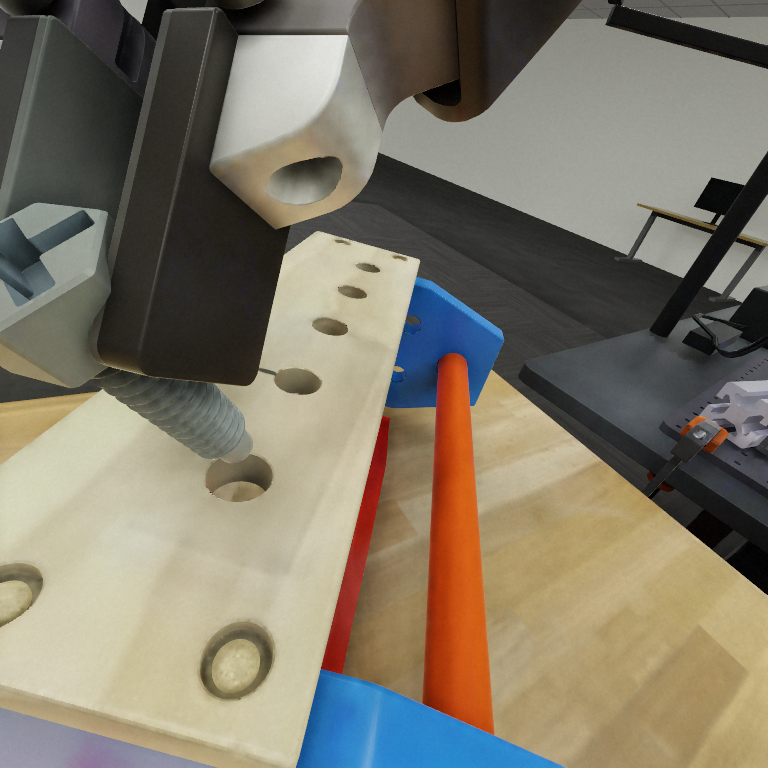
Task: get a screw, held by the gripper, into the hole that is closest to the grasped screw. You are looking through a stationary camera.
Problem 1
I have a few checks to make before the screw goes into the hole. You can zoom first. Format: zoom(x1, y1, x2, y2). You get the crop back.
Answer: zoom(80, 310, 380, 610)
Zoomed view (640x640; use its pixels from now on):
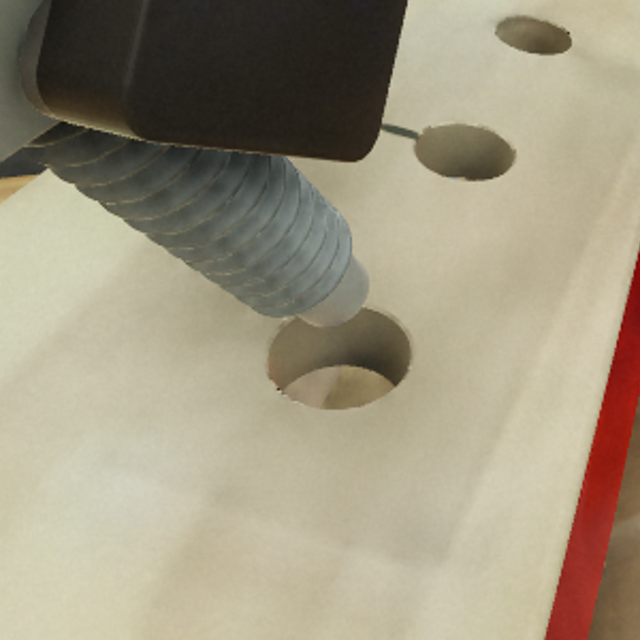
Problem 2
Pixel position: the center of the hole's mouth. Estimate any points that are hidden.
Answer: (341, 352)
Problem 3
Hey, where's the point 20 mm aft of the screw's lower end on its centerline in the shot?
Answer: (225, 199)
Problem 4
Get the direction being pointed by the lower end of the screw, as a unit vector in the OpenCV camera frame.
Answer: [0.12, 0.50, 0.86]
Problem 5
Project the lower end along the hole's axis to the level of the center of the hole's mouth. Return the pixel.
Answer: (333, 349)
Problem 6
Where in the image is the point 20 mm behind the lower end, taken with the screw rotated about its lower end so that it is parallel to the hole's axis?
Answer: (341, 124)
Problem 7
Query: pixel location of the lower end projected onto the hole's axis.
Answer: (343, 296)
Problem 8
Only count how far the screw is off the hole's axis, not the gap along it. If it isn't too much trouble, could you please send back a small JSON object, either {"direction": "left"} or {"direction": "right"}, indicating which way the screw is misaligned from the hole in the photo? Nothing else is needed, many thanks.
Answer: {"direction": "left"}
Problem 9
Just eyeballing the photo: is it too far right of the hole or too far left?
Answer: It's too far left.
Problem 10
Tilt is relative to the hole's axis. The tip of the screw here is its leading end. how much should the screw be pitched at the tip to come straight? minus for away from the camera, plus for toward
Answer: +21°
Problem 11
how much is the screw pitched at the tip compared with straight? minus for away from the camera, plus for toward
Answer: -21°
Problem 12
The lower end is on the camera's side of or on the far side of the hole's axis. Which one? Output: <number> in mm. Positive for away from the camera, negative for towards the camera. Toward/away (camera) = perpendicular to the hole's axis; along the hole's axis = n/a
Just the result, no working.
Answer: 0.5
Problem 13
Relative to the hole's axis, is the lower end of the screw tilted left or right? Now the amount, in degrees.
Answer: 25° right
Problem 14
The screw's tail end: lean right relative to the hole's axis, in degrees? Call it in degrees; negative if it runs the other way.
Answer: -25
